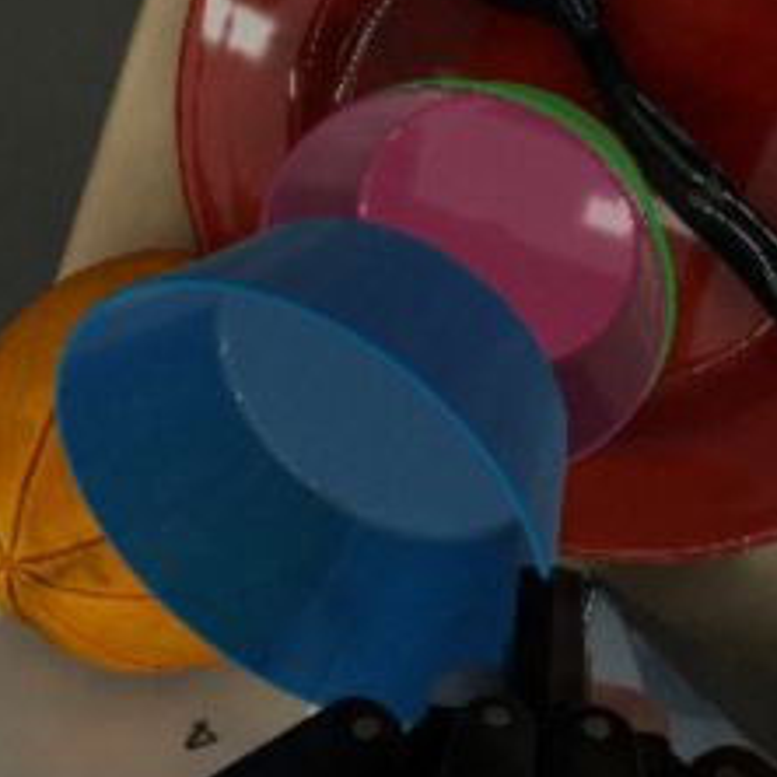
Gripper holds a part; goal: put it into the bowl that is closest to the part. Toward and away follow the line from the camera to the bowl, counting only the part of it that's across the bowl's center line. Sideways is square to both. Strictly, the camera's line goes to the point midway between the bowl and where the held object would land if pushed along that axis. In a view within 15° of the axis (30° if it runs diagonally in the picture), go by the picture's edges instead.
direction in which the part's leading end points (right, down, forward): [0.43, -0.46, 0.78]
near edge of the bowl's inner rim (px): (566, 136)
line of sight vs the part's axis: 48°
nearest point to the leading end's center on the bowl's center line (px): (394, 364)
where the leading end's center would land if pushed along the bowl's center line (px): (437, 312)
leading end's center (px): (383, 384)
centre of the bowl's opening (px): (447, 294)
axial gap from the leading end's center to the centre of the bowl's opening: 42.0 mm
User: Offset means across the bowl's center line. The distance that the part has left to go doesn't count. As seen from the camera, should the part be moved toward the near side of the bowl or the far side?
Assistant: near
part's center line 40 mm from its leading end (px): (300, 495)
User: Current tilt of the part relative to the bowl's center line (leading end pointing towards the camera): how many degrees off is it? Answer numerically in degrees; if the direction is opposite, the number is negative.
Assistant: +11
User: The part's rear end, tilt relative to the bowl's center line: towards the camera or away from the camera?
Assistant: away
